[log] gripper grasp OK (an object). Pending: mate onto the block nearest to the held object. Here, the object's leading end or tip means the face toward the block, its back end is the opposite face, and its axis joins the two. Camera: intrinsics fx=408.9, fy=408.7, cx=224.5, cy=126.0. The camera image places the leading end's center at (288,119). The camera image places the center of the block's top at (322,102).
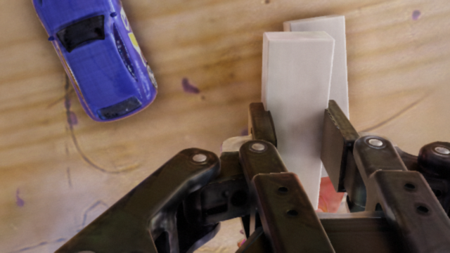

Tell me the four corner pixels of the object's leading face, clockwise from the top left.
(262,31), (325,30), (310,192), (258,193)
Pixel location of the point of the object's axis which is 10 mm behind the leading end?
(293,128)
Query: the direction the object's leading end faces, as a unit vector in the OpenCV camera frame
[-0.03, -0.41, 0.91]
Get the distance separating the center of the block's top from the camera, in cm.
19.3 cm
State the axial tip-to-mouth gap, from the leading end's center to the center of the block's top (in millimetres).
12.8 mm
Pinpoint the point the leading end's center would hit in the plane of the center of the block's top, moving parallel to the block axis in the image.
(282,111)
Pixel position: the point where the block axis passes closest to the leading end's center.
(331,109)
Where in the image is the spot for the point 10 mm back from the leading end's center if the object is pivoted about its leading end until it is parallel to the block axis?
(294,125)
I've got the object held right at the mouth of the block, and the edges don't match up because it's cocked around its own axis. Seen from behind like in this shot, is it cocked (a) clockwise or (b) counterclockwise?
a
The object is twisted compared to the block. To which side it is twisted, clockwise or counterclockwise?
Clockwise
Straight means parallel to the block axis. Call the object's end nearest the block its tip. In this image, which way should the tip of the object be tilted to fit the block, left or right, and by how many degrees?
Left, 2 degrees
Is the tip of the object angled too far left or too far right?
Too far right
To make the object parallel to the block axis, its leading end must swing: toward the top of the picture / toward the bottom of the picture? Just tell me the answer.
Down
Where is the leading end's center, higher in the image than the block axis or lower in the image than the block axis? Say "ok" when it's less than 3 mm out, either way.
Lower
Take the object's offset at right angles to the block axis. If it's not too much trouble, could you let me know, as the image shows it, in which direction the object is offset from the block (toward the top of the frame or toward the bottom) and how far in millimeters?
Toward the bottom of the frame, 4.0 mm
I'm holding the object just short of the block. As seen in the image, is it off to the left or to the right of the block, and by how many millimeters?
To the left, 18.4 mm
